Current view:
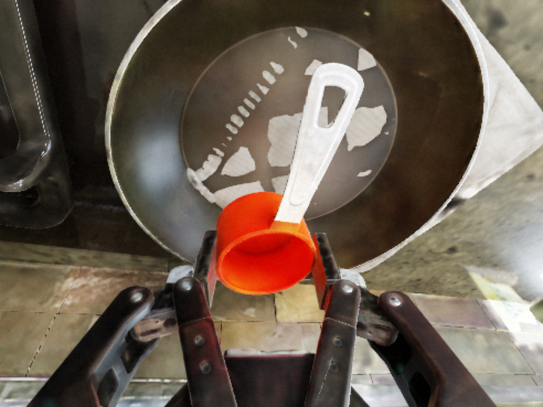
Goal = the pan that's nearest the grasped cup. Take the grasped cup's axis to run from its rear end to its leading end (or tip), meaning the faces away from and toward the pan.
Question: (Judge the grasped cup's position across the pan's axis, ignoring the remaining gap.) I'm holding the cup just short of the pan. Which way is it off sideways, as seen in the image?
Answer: Left.
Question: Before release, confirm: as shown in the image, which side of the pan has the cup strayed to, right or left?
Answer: Left
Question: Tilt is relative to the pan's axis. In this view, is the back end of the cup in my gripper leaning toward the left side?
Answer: No
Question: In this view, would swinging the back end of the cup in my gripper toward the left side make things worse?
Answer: No
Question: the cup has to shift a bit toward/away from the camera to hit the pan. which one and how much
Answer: toward, 20.6 mm
